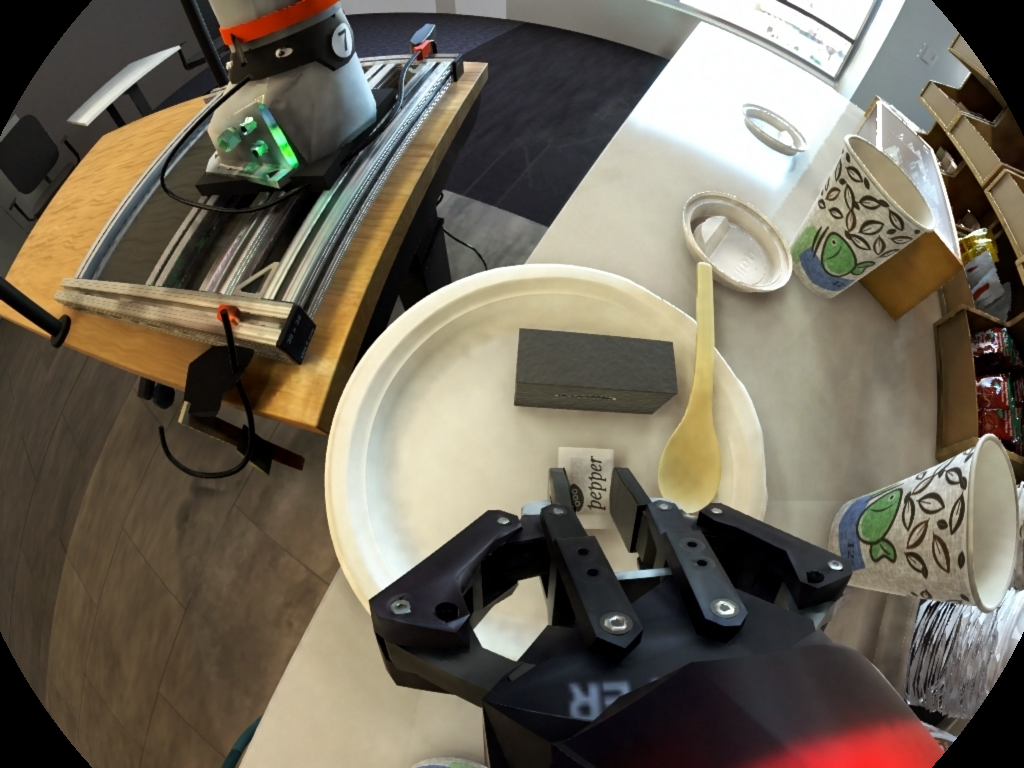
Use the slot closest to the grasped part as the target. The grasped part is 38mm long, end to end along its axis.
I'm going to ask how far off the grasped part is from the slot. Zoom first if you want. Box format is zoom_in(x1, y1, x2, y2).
zoom_in(450, 360, 650, 560)
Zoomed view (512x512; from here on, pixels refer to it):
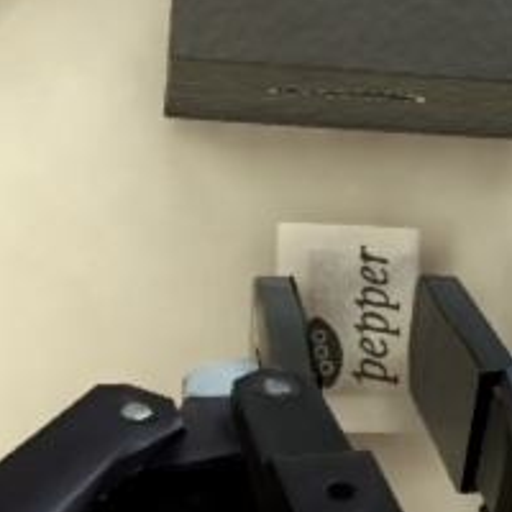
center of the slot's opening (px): [348, 93]
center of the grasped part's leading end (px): [349, 225]
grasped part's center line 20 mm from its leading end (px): [348, 332]
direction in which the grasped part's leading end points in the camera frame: [0.06, -0.90, 0.42]
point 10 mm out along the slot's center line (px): [348, 145]
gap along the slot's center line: 24 mm
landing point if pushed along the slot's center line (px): [351, 104]
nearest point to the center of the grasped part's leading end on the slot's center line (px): [347, 218]
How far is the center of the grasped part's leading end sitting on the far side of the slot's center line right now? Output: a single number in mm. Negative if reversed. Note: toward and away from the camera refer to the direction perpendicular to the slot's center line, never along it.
6
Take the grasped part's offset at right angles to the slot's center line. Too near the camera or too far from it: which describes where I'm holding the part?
Too far from it.
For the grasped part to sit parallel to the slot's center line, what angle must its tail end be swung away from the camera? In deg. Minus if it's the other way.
4.1
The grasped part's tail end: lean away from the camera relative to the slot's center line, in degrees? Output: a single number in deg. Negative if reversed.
-4.1
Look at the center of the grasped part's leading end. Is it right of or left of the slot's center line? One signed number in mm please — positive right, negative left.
0
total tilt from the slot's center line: 4.2 degrees
